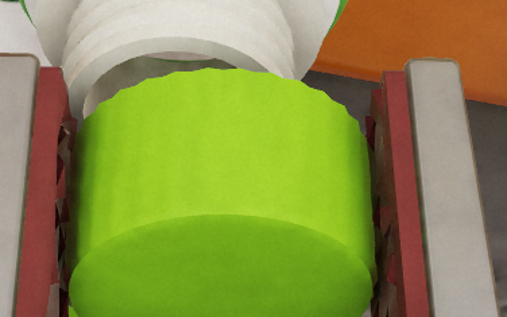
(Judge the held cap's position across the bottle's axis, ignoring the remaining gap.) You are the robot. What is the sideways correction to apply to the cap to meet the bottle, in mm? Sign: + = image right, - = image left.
-5 mm

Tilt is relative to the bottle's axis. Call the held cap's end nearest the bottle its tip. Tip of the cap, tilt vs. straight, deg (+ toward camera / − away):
5°
